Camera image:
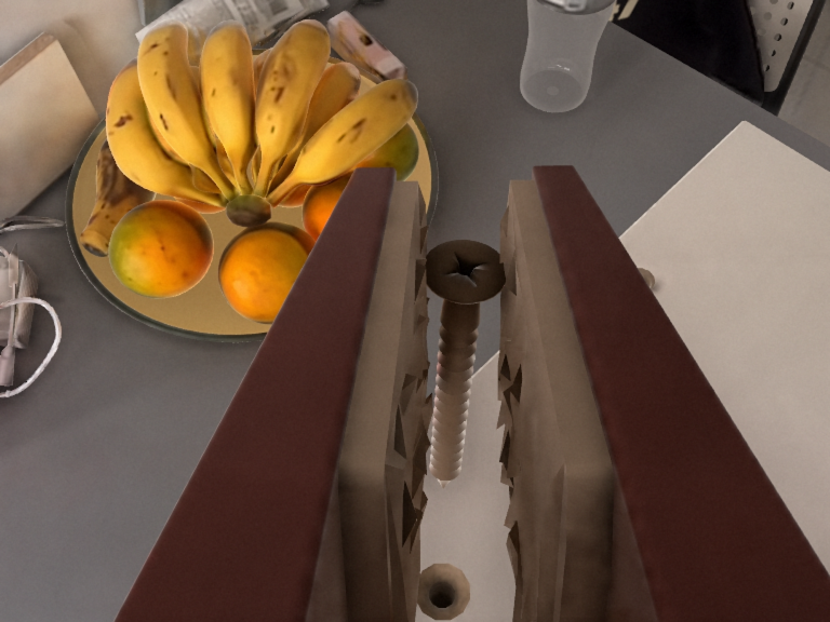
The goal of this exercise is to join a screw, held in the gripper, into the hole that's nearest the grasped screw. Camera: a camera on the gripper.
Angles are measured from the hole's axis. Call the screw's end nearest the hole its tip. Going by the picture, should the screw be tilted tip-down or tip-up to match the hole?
tip-up
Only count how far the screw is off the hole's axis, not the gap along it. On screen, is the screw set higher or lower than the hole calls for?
higher
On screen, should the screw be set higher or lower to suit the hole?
lower
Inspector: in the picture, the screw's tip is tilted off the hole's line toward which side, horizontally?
Left
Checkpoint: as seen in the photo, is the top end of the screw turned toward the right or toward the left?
right
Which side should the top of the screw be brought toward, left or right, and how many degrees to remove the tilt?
Left, 2°
